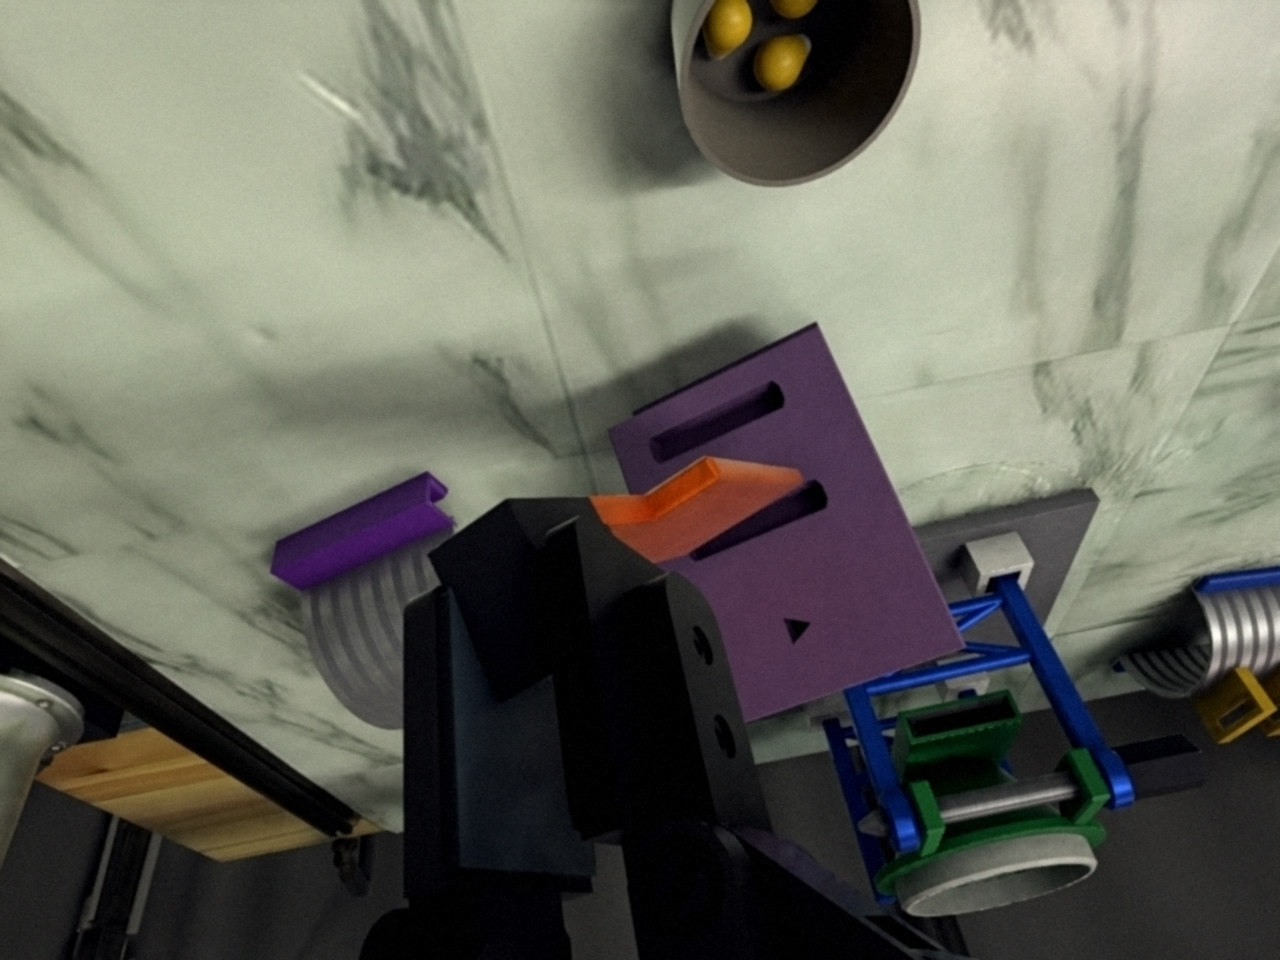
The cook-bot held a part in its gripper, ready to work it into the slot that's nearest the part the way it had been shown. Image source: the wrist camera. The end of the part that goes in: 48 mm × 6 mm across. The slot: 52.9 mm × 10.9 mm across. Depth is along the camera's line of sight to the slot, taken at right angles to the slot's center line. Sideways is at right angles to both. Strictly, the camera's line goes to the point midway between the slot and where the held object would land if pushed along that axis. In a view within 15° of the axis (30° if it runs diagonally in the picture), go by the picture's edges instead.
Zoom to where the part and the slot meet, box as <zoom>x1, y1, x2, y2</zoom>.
<zoom>430, 130, 940, 640</zoom>
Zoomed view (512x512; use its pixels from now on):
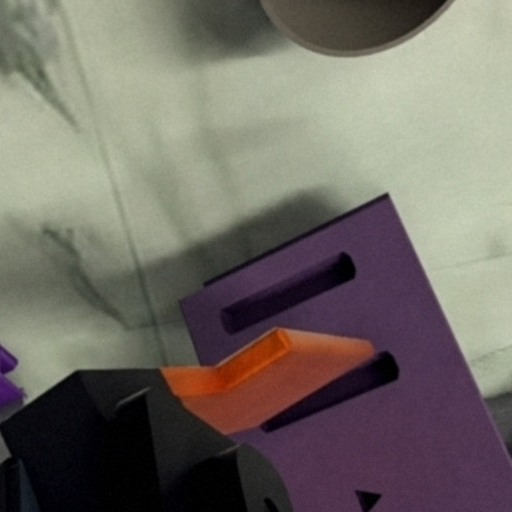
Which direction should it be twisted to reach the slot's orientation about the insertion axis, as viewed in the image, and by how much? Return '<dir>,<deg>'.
clockwise,8
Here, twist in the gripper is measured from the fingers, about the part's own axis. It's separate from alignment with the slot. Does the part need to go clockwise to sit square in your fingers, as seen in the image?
Yes
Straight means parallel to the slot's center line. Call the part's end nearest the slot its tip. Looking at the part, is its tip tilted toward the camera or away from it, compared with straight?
away
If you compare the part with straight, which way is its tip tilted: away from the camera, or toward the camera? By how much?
Away from the camera, 5 degrees
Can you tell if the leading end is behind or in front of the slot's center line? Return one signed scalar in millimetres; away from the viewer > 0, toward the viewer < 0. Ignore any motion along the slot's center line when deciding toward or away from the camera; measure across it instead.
0
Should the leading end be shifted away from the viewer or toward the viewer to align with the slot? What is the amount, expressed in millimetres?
0 mm
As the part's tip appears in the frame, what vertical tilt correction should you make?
Tip tilted down
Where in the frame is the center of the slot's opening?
[324, 392]
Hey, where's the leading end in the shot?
[309, 384]
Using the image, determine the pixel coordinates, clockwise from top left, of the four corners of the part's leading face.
[244, 413], [367, 337], [377, 353], [253, 428]
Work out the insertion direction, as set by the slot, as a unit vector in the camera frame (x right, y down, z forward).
[0.38, 0.17, 0.91]
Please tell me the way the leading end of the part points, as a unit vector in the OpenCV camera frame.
[0.36, 0.01, 0.93]
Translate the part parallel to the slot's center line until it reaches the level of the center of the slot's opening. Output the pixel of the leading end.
[323, 391]
